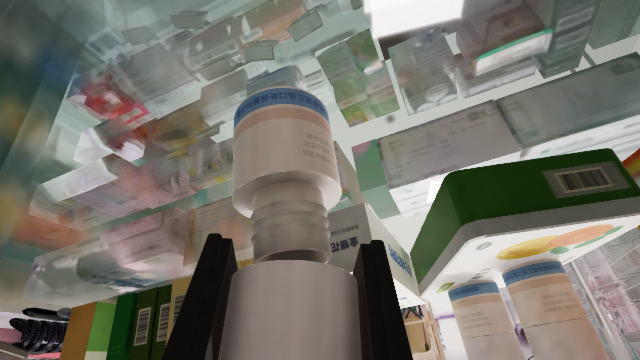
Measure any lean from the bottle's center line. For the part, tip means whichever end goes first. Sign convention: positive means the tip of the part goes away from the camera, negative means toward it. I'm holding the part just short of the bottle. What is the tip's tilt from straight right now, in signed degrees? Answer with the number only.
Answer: 4
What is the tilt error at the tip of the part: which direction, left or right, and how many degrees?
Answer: Right, 8°
